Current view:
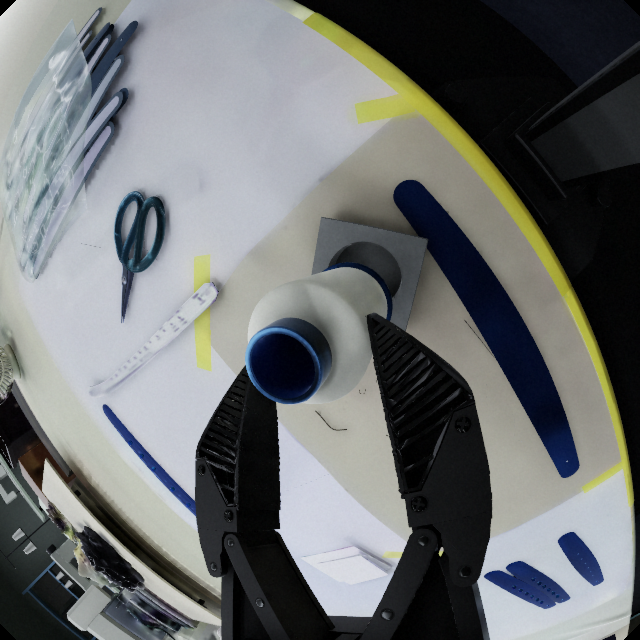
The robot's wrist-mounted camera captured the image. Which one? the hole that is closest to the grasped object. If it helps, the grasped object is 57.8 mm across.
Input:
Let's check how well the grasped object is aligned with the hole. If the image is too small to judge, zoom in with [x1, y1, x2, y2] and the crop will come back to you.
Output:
[190, 140, 480, 430]
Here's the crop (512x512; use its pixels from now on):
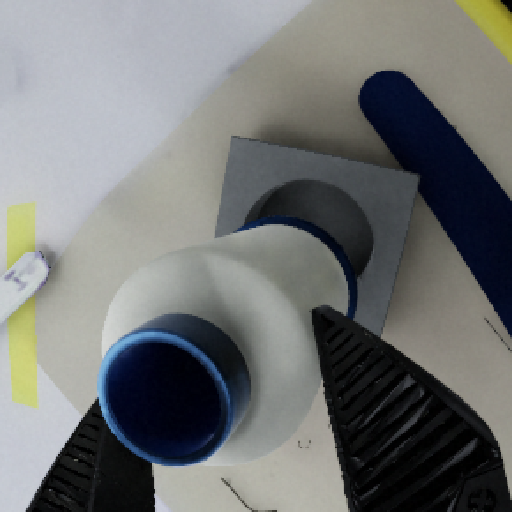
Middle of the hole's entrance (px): [306, 246]
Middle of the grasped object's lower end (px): [281, 291]
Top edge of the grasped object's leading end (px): [284, 215]
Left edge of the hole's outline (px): [240, 243]
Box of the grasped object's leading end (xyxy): [210, 215, 357, 364]
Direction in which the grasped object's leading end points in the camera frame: [0.30, -0.23, 0.93]
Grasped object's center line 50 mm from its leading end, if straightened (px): [253, 332]
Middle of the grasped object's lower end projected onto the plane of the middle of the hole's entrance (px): [294, 273]
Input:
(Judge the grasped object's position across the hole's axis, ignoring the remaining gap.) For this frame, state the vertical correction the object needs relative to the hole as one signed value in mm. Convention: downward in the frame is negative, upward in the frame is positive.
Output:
+12 mm
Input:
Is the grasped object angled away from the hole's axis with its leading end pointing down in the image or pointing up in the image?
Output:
Down
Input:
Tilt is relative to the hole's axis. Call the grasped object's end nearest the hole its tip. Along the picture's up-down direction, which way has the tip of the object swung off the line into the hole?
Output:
Downward
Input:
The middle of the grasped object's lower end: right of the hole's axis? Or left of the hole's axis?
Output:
Left
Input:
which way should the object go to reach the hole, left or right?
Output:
right
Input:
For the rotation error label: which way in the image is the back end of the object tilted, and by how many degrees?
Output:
Left, 2°
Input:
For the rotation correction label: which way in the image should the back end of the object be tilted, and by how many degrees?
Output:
Right, 2°
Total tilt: 3°
